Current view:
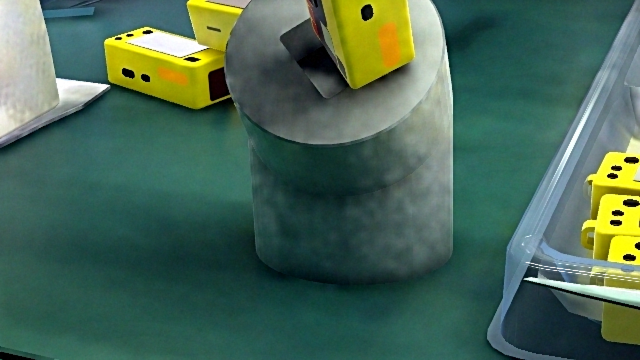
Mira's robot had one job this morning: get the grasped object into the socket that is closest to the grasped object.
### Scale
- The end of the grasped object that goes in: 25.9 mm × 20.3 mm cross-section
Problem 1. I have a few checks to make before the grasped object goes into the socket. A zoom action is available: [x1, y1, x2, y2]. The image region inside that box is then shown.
[220, 0, 550, 330]
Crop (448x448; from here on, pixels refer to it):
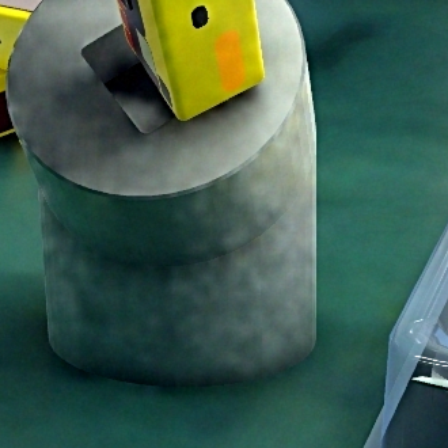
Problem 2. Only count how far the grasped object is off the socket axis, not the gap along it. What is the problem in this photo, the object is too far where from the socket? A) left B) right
B
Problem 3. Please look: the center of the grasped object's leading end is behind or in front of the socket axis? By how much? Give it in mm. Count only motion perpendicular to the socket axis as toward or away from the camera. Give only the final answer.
In front, 2.6 mm
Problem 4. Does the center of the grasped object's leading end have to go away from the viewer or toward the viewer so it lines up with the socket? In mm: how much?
Away, 2.6 mm
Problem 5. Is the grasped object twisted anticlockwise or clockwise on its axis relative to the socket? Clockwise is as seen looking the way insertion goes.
Clockwise
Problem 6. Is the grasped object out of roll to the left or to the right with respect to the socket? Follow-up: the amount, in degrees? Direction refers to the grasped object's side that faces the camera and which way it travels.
Left, 4.7 deg
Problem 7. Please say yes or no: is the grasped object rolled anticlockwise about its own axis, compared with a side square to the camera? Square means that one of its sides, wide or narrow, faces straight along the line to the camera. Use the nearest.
Yes
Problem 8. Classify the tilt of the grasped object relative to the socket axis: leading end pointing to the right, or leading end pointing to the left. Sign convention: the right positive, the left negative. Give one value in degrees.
-1.2
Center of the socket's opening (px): x=153, y=66
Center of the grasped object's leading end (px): x=195, y=61
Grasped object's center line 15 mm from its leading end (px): x=186, y=18
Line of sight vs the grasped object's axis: 35.6 deg
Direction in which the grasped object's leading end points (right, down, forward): [0.15, 0.48, 0.87]
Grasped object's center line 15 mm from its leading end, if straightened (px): x=185, y=19
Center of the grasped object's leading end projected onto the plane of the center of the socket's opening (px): x=196, y=65
